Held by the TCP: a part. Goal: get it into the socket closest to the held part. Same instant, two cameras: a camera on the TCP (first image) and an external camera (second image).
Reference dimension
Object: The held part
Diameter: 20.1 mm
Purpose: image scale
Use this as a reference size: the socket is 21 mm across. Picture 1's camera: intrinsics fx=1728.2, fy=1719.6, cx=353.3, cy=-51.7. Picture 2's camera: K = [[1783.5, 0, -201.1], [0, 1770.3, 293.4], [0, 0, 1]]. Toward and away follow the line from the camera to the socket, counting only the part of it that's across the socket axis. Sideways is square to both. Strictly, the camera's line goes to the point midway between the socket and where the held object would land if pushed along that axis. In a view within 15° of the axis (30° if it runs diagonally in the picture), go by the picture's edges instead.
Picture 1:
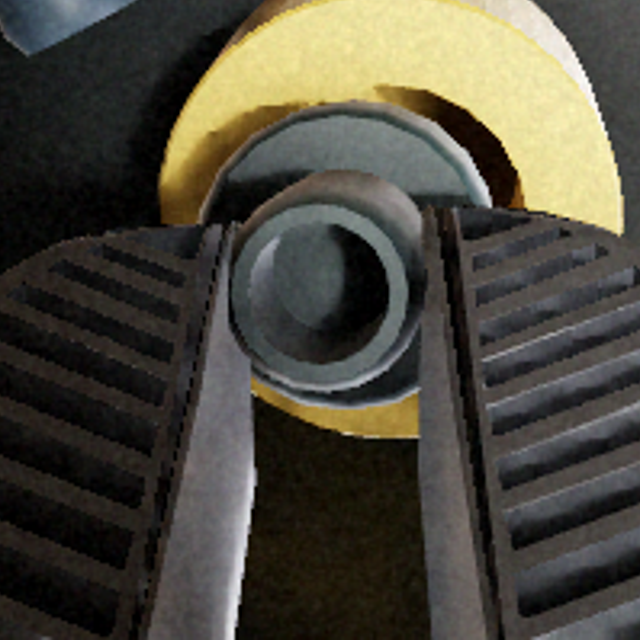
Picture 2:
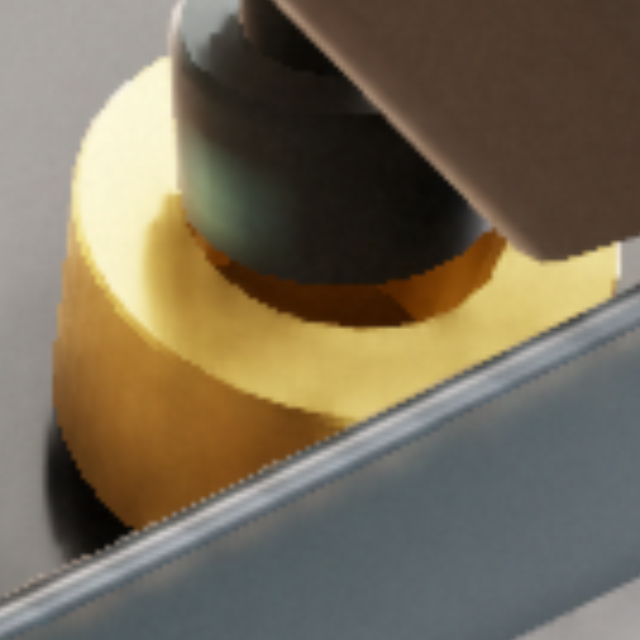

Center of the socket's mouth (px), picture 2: (342, 203)
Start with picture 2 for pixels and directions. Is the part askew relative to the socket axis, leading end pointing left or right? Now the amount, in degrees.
Right, 11 degrees
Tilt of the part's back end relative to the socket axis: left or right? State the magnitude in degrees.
Left, 11 degrees
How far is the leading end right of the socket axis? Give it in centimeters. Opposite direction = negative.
-0.05
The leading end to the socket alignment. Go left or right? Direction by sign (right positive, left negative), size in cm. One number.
0.05
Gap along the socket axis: 0.36 cm
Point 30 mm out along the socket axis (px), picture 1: (364, 367)
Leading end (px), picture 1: (358, 236)
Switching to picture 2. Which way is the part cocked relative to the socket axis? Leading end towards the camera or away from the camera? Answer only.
Towards
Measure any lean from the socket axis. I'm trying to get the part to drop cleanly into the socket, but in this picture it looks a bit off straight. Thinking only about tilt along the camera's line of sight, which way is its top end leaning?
Away from the camera
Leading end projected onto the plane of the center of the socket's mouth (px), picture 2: (328, 221)
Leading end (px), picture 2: (339, 185)
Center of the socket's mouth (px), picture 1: (387, 220)
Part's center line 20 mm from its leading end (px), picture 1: (335, 269)
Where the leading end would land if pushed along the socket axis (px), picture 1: (361, 222)
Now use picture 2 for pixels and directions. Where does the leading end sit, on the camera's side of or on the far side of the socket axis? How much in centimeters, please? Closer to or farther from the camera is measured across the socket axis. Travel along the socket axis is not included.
Camera's side, 0.19 cm
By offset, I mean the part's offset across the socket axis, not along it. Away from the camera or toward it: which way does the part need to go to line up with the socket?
away
